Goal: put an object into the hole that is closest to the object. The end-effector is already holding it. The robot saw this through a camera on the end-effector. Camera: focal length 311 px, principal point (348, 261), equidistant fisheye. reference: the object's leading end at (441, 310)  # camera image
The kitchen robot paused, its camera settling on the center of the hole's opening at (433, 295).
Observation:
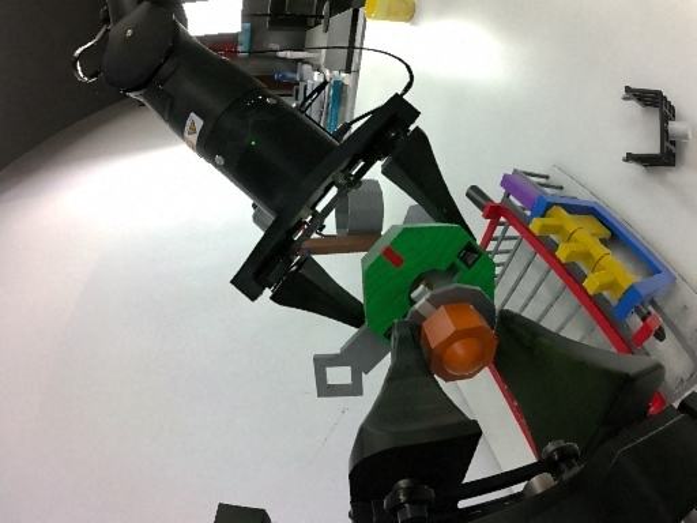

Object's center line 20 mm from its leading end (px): (454, 336)
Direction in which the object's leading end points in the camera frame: [-0.03, -0.40, 0.92]
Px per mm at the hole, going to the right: 2.0
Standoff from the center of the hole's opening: 12.4 mm
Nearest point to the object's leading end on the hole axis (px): (441, 301)
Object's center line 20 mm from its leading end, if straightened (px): (455, 325)
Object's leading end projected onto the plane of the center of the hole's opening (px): (433, 302)

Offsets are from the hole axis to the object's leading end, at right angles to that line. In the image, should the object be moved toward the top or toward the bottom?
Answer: Top

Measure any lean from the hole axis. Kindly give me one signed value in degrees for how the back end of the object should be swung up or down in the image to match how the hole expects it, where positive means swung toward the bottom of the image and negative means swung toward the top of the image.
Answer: -15°

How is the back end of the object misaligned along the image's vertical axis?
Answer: Tilted down
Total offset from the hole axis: 4.0 mm
